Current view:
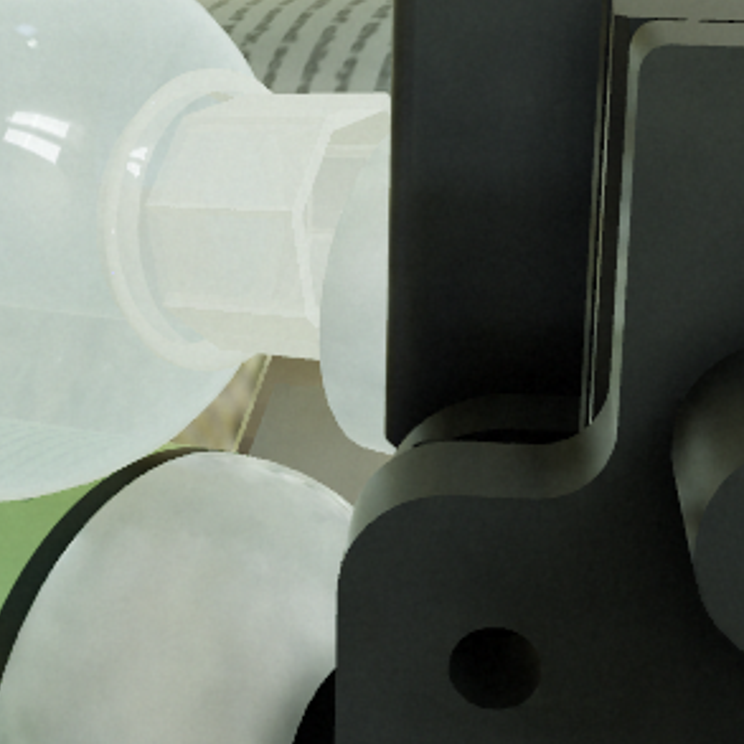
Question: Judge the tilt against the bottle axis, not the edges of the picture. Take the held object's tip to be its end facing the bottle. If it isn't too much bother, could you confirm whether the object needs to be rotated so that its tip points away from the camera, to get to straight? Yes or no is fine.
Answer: Yes
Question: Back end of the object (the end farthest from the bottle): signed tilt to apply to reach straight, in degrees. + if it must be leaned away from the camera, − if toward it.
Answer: -6°
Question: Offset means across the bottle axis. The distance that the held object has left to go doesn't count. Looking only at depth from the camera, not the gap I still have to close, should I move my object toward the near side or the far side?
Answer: Toward the far side.
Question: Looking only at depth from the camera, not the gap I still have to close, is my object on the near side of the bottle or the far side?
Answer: It's on the near side.
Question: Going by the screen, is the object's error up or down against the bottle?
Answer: The error is down on the screen.
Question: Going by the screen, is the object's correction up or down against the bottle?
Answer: The correction is up on the screen.
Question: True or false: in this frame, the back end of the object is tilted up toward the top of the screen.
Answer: False
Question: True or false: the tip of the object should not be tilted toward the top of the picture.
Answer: True
